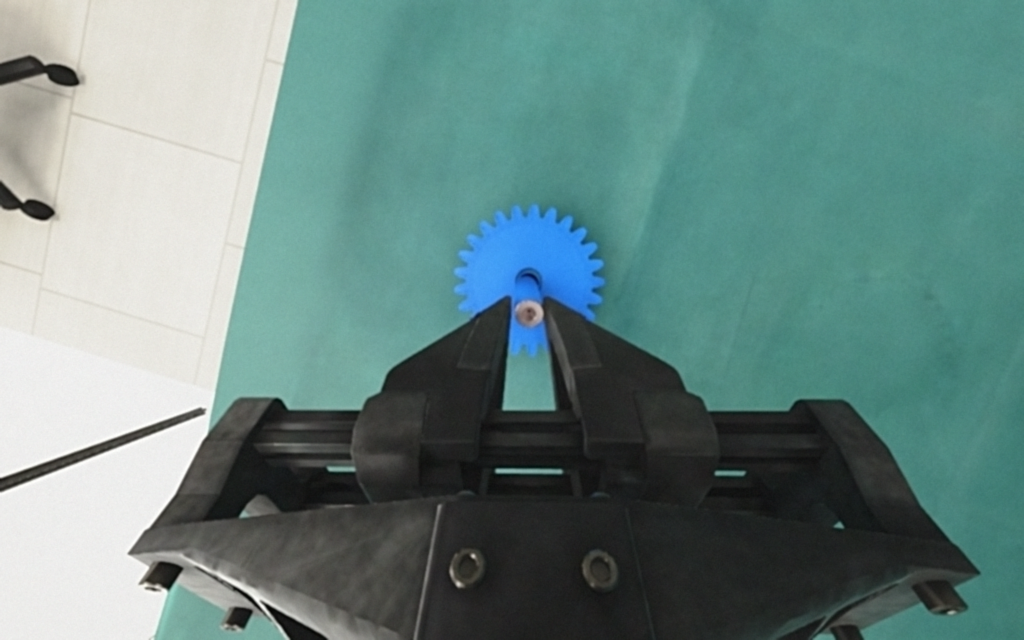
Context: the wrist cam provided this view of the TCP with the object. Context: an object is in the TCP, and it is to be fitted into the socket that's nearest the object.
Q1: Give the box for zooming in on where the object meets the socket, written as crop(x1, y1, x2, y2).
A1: crop(480, 240, 580, 340)
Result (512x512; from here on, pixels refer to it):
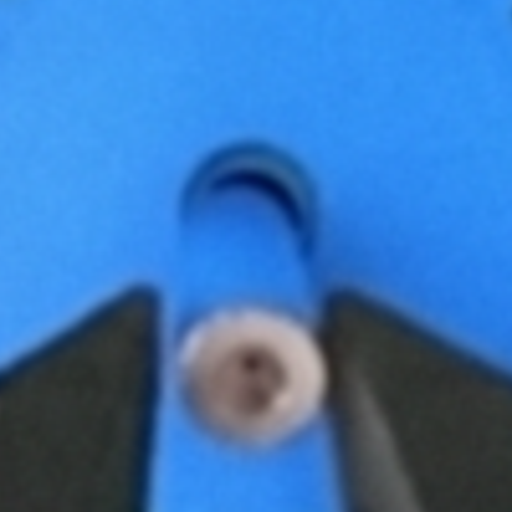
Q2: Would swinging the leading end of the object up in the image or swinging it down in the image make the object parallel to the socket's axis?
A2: Down
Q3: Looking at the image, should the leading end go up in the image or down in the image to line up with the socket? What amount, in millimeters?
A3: Up, 3.1 mm
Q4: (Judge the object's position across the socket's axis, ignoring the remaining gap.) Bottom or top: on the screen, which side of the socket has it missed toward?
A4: bottom
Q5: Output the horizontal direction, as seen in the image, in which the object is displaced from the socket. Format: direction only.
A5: left
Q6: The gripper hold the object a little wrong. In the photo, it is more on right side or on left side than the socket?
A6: Left side
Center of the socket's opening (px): (249, 212)
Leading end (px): (235, 241)
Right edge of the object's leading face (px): (293, 241)
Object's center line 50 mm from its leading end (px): (252, 379)
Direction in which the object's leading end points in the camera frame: [0.01, -0.30, 0.95]
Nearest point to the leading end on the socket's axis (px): (249, 211)
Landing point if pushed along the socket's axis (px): (235, 242)
